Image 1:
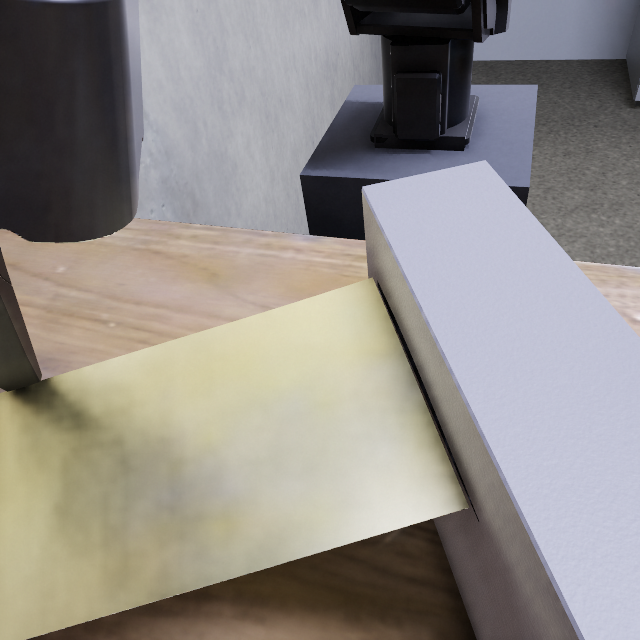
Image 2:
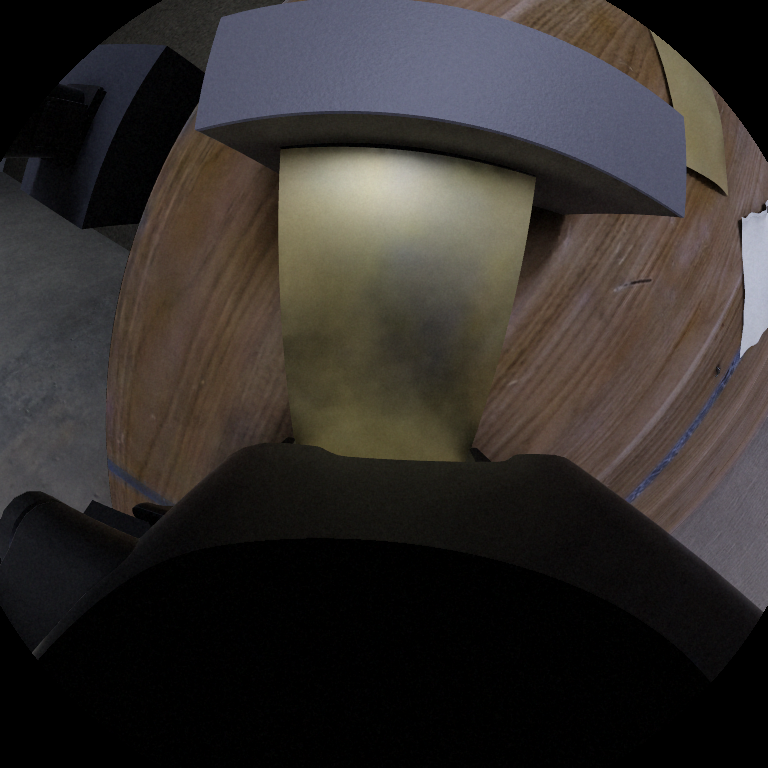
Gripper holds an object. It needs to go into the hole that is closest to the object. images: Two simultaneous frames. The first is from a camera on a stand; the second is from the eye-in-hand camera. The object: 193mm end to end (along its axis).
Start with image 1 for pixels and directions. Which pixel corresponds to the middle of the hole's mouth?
(418, 375)

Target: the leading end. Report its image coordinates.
(411, 369)

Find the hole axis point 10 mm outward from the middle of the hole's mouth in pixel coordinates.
(383, 383)

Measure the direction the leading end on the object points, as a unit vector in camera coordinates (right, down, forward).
[0.96, -0.29, -0.02]

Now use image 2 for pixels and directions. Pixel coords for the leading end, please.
(413, 151)

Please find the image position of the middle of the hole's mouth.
(413, 148)

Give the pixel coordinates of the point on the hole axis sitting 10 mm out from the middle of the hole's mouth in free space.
(410, 177)

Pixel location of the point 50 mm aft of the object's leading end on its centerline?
(398, 302)

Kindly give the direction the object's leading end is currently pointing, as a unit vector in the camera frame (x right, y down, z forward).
[0.08, -0.84, -0.54]

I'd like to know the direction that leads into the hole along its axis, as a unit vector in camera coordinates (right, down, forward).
[0.08, -0.89, -0.45]

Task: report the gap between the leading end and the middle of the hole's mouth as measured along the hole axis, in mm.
2 mm

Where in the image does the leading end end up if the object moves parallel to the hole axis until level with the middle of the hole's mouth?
(413, 145)

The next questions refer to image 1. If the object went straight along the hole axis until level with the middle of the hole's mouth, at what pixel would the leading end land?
(418, 368)

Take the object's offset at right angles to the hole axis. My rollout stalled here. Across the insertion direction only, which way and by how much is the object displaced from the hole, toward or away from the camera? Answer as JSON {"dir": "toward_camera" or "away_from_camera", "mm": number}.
{"dir": "toward_camera", "mm": 2}

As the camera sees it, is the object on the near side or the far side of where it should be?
the near side

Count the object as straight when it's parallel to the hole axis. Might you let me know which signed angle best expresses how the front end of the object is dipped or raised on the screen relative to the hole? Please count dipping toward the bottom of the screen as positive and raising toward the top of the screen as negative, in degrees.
-4°

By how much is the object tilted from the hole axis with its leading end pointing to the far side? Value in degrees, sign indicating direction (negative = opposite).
-4

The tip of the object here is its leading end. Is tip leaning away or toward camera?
toward
